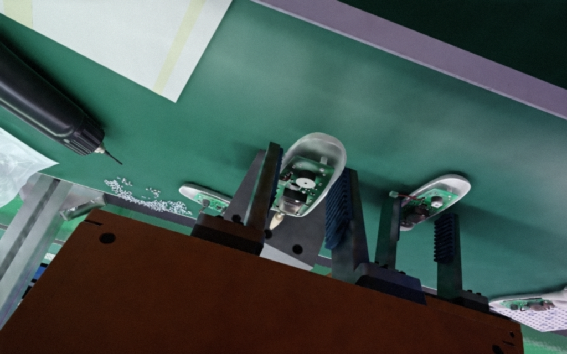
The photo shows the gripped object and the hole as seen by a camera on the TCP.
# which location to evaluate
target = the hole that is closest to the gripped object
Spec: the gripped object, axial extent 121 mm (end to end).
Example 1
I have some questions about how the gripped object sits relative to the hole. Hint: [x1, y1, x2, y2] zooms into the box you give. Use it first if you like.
[230, 180, 330, 280]
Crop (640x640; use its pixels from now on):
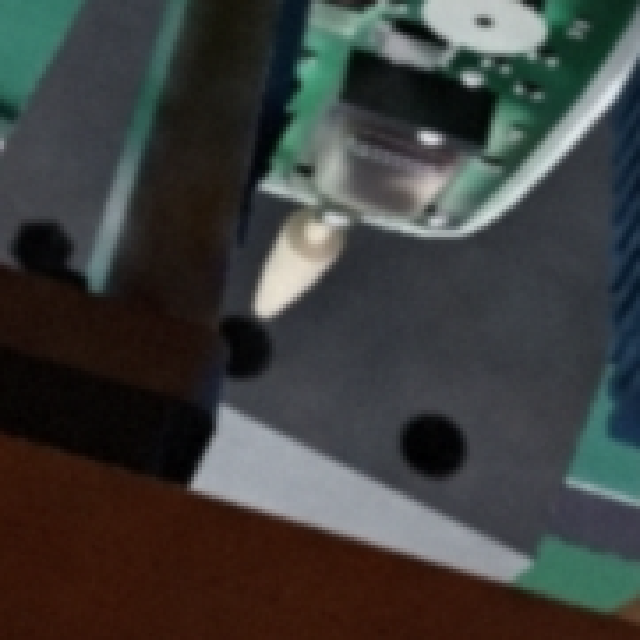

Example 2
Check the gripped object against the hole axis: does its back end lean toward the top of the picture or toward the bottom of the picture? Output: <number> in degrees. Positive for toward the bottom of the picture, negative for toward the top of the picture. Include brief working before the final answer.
Leading end at (264, 307)
50 mm back along its center line: (376, 144)
If it were straight, that would be at (375, 142)
The difference has a component of 1.3 px toward the bottom of the picture
At about 9.12 px/mm, that's 1.3 / 9.12 = 0.1 mm
Its back end leans asin(0.1 / 50) = 0° that way
So: 0

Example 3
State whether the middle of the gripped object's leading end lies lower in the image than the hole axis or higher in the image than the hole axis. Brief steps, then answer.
Leading end at (264, 307), hole at (237, 347)
Gap along the axis ≈ 10.3 mm
Pushed straight in, it lands at (246, 335)
Its miss has a component of 13.0 px toward the top of the picture
Scale that way ≈ 7.83 px/mm
Offset = 13.0 / 7.83 = 1.7 mm
So: higher

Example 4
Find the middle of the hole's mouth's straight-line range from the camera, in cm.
29.4 cm

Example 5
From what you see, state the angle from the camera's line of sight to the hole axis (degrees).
22°

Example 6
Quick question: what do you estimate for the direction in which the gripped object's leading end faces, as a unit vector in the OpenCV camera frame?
[-0.25, 0.45, 0.86]
